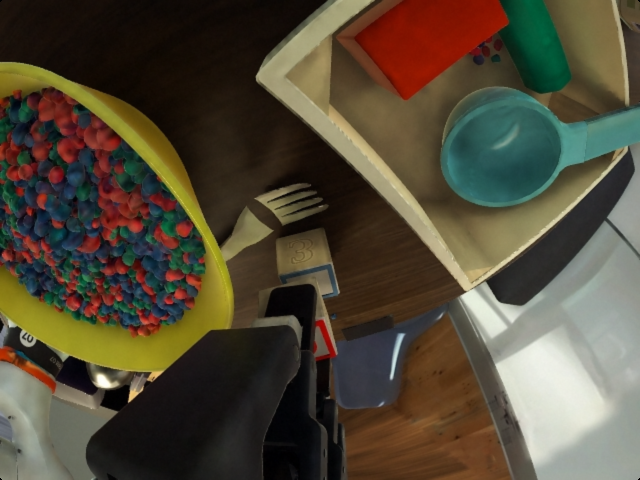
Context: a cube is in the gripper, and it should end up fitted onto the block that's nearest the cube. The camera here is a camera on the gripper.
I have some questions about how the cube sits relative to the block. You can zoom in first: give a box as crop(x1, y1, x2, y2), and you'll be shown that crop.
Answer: crop(210, 190, 370, 350)
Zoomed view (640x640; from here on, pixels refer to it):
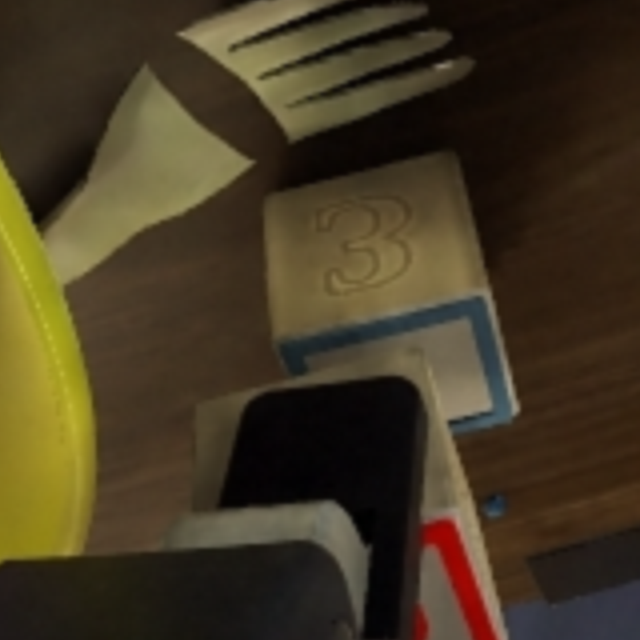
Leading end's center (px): (339, 453)
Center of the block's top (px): (403, 388)
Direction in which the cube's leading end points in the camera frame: [-0.15, -0.50, 0.85]
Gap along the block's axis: 10.1 mm
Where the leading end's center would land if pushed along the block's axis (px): (333, 394)
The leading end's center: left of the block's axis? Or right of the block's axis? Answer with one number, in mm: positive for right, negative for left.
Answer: -9.8
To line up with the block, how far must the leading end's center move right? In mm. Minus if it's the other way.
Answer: 9.8
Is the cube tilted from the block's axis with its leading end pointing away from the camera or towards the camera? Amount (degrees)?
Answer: Away, 12 degrees
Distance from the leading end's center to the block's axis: 9.8 mm
